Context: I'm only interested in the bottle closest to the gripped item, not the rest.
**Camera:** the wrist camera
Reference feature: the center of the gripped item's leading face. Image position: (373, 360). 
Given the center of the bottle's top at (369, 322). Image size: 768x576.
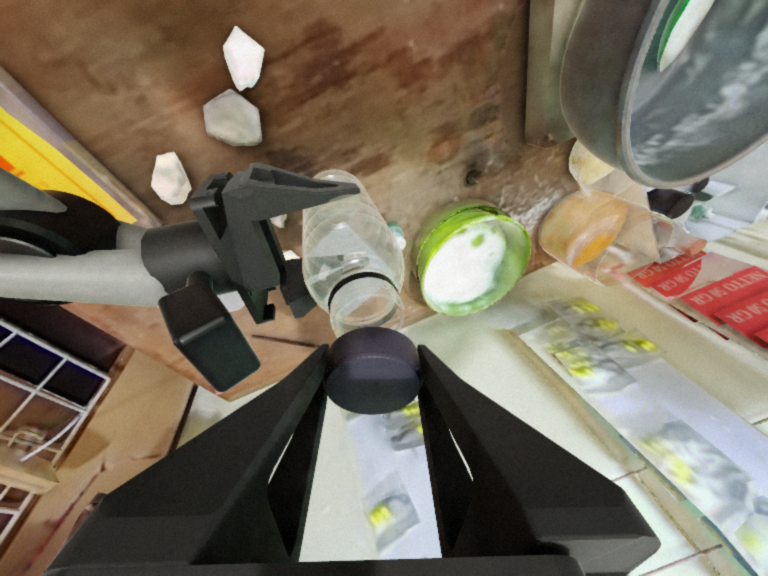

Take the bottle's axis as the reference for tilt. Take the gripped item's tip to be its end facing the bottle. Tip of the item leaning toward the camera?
No
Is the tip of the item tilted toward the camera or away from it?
away
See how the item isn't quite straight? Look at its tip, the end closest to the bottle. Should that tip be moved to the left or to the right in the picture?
Left
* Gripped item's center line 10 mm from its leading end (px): (373, 380)
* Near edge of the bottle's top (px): (363, 295)
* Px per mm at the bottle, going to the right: 2.0
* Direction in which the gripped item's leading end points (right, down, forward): [-0.03, -0.57, 0.82]
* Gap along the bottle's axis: 22.6 mm
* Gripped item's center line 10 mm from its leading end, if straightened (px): (378, 380)
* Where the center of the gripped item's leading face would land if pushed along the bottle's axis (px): (364, 323)
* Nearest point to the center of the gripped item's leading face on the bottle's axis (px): (380, 359)
